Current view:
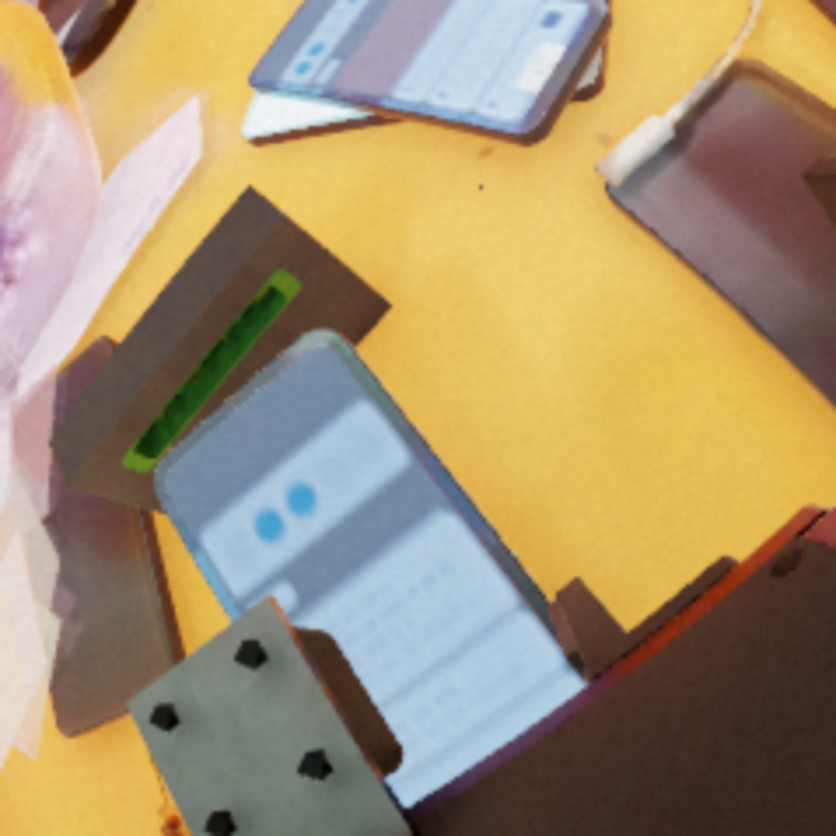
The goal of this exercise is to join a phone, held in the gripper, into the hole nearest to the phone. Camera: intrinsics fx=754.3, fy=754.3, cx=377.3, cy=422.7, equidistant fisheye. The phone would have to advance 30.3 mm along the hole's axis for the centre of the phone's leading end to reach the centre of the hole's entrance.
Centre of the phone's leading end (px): (237, 399)
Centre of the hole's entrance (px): (208, 375)
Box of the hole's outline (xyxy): [131, 283, 290, 460]
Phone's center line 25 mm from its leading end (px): (283, 469)
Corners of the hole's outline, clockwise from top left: (268, 283), (290, 298), (155, 460), (131, 451)
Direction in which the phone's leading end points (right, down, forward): [-0.56, -0.75, 0.35]
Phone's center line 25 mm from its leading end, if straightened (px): (280, 457)
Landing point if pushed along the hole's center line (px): (193, 339)
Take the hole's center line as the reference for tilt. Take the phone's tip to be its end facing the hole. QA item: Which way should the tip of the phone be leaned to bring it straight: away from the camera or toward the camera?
The tip should be leaned 14° away from the camera.
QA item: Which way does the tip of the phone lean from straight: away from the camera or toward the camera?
The tip leans 14° toward the camera.
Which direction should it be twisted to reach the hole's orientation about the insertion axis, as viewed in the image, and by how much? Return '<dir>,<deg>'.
counterclockwise,6
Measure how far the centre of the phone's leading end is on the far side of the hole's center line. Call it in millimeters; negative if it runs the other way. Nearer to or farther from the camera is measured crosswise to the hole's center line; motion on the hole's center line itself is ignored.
-16.3
